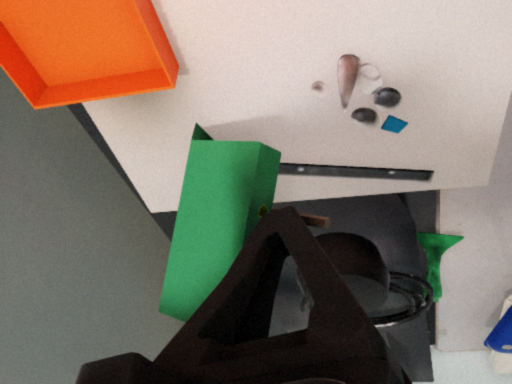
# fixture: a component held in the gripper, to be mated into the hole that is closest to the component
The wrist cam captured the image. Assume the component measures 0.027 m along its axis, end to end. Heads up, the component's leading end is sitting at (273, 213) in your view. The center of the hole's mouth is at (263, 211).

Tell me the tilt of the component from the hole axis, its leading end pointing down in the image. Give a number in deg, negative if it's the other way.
-1
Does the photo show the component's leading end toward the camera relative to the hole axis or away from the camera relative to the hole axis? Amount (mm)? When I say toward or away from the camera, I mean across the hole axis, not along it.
toward, 4.0 mm
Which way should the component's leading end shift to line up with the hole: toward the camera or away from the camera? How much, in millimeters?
away, 4.0 mm
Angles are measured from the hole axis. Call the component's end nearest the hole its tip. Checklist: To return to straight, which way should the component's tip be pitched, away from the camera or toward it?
The tip should be pitched 7° toward the camera.
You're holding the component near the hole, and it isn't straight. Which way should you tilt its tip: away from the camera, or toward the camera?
toward
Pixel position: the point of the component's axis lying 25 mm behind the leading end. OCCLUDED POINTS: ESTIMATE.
(323, 222)
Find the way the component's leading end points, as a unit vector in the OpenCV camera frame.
[-0.73, -0.10, 0.68]
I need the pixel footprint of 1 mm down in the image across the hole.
2.3
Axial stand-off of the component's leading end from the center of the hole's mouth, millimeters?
7.8 mm
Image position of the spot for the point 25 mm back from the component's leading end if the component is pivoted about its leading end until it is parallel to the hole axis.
(327, 221)
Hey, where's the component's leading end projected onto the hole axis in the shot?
(278, 214)
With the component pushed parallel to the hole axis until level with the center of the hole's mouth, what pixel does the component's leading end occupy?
(257, 211)
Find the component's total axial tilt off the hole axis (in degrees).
7 degrees
